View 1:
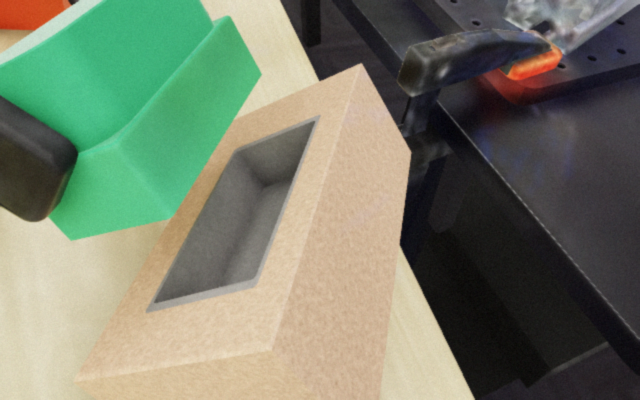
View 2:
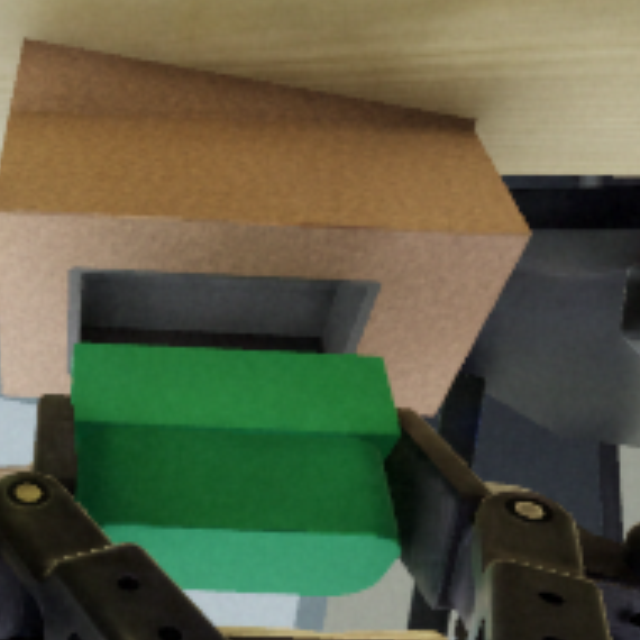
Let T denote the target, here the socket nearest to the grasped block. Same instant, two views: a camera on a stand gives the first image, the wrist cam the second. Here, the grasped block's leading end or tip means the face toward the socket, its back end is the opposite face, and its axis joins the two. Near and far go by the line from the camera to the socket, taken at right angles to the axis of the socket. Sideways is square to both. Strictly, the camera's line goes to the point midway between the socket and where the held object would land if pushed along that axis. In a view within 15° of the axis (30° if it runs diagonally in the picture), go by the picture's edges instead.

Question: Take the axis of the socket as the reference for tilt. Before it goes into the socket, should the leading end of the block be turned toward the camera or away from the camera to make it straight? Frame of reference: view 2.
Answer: away
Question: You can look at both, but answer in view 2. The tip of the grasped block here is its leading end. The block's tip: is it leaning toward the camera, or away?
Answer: toward
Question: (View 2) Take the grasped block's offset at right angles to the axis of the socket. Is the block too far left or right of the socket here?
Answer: left
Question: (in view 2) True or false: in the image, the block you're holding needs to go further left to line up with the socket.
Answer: False
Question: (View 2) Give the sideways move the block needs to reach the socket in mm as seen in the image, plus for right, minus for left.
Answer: +0.9 mm
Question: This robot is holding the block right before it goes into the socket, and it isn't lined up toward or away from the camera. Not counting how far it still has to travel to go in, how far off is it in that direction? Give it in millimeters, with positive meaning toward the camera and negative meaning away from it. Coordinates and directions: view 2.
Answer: +4.2 mm
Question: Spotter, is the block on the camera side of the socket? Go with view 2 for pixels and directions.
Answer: Yes
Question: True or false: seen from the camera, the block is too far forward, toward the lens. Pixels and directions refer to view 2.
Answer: True
